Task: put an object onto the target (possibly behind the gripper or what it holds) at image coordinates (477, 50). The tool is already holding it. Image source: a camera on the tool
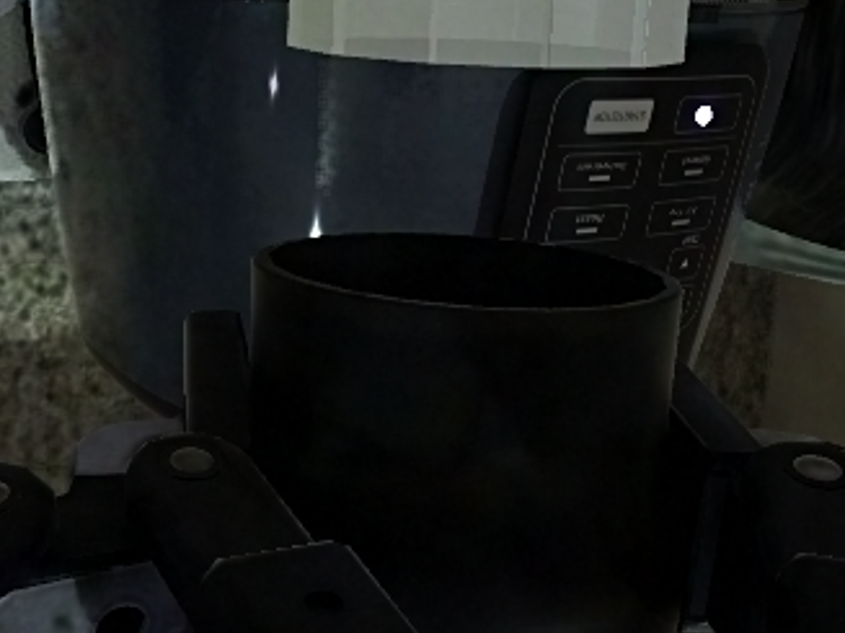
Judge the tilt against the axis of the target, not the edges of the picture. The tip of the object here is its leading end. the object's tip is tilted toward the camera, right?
no
